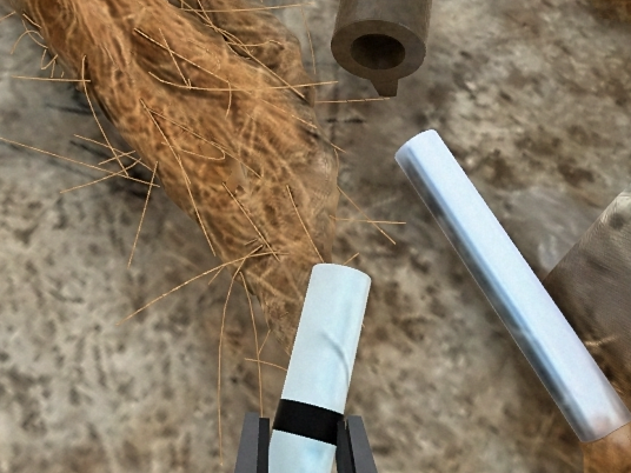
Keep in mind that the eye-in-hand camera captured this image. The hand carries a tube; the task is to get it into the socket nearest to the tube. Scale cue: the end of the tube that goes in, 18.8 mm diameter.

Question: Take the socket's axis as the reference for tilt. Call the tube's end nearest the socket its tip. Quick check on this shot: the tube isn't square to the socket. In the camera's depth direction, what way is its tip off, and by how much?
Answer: Toward the camera, 3.2°
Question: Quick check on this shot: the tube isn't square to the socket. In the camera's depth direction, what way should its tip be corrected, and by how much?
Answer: Away from the camera, 3.2°
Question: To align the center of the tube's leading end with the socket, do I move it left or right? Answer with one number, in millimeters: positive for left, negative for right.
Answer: 0
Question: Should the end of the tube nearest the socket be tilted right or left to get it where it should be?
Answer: left
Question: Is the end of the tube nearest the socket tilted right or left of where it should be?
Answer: right
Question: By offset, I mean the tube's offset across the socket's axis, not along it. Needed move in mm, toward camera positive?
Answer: -4 mm
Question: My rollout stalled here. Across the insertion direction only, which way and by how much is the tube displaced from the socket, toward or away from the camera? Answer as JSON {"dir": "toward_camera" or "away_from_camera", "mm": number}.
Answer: {"dir": "toward_camera", "mm": 4}
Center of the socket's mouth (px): (377, 52)
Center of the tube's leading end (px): (342, 273)
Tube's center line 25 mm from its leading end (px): (324, 350)
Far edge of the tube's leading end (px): (340, 281)
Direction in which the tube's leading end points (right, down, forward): [0.24, -0.91, 0.34]
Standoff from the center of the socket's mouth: 91 mm
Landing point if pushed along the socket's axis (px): (378, 45)
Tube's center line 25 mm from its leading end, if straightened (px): (329, 350)
